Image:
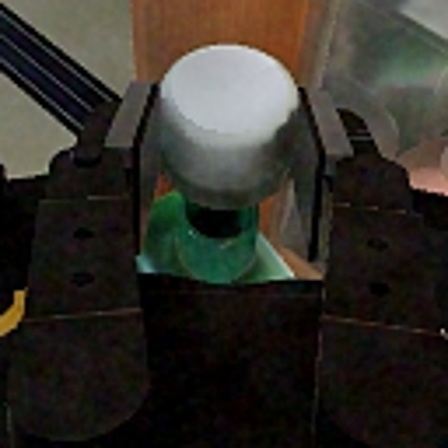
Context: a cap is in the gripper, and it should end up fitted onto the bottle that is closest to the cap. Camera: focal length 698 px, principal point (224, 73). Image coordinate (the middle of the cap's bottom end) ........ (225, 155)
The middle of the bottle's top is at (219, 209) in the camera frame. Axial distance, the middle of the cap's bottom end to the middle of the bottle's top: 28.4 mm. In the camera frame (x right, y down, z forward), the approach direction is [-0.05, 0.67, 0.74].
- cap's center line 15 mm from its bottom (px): (228, 114)
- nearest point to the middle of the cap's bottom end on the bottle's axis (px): (225, 147)
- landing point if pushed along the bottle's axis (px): (220, 216)

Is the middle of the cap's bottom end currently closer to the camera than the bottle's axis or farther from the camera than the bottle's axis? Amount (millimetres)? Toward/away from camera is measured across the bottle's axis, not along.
2.3 mm closer

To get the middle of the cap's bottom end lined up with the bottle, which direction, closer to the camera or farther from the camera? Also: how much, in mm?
2.3 mm farther
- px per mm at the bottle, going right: 3.7
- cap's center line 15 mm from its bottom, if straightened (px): (229, 116)
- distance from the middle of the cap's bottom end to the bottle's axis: 2.4 mm
